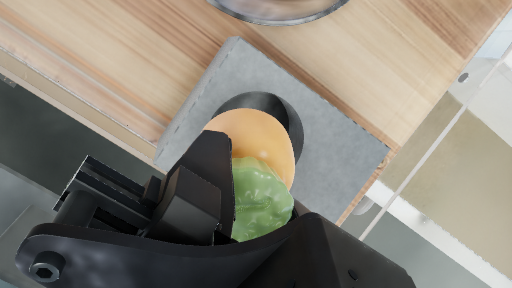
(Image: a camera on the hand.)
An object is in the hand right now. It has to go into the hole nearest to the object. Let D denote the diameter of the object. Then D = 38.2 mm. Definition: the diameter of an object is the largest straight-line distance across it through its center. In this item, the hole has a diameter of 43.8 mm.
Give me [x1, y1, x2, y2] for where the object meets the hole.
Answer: [130, 50, 360, 280]
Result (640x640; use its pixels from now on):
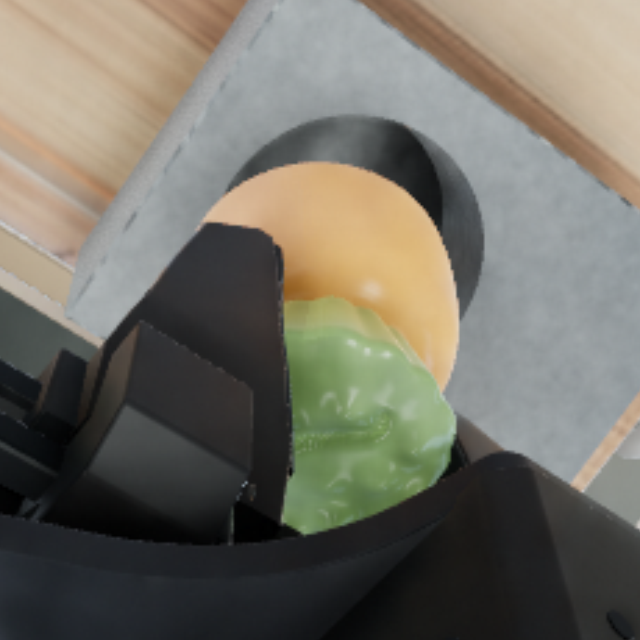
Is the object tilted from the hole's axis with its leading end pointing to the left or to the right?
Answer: right
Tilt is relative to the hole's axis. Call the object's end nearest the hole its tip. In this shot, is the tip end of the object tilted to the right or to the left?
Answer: It's tilted to the right.
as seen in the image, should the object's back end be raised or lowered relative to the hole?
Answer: it should be raised.
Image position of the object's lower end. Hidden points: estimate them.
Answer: (317, 279)
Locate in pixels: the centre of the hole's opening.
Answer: (350, 255)
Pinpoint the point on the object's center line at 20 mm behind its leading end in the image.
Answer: (318, 355)
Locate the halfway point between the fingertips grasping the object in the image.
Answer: (308, 377)
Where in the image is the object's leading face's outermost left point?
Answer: (185, 276)
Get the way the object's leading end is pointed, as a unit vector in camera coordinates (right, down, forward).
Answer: [-0.03, -0.48, 0.88]
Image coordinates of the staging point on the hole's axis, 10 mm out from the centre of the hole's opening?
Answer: (361, 270)
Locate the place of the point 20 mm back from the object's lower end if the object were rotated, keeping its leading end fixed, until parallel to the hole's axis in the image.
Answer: (339, 318)
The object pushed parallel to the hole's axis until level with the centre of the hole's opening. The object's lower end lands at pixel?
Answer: (304, 256)
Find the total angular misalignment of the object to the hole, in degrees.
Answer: 16°
